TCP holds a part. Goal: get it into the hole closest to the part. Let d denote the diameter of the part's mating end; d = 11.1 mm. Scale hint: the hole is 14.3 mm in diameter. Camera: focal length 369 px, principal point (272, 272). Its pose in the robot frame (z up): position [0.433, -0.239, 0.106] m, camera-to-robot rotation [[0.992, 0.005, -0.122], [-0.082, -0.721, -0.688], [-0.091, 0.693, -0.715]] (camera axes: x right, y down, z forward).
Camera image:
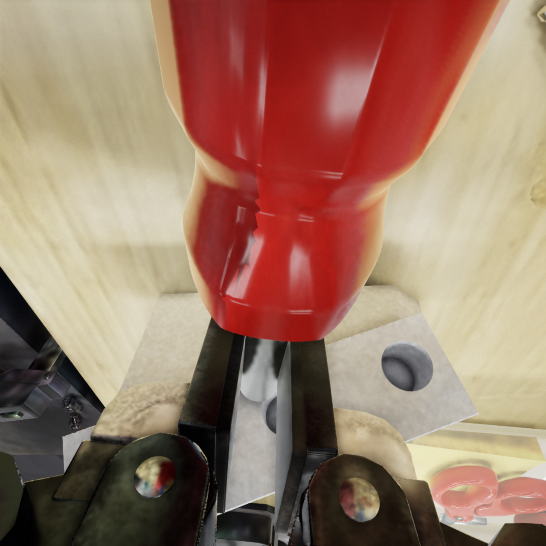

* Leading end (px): (258, 382)
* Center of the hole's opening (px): (287, 408)
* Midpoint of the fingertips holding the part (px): (264, 334)
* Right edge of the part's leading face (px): (278, 382)
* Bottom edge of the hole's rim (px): (288, 437)
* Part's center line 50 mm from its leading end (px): (276, 272)
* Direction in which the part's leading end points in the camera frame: [-0.09, 0.60, 0.80]
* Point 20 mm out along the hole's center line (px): (286, 396)
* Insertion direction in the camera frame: [0.05, 0.46, 0.88]
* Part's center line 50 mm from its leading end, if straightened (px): (231, 316)

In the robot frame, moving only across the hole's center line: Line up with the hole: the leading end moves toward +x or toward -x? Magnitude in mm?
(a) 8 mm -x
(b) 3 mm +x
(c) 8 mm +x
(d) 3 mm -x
c

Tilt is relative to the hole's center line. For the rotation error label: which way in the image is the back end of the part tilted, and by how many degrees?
Right, 8°

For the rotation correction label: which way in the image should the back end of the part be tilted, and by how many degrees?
Left, 8°

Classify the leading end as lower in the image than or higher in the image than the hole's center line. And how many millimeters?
Higher, 7 mm

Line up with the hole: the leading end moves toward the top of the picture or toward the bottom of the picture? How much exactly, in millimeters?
Down, 7 mm

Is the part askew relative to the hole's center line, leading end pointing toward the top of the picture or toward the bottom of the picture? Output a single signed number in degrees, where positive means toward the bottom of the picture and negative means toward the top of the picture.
9

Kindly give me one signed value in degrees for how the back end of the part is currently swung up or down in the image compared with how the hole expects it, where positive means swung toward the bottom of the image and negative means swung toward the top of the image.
-9°

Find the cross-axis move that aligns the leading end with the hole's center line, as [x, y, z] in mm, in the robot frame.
[8.2, -2.4, 5.6]

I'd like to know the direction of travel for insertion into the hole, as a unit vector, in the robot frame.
[-0.06, -0.95, -0.31]

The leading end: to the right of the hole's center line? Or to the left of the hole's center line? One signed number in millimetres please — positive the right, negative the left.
-8
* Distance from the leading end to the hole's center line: 10 mm
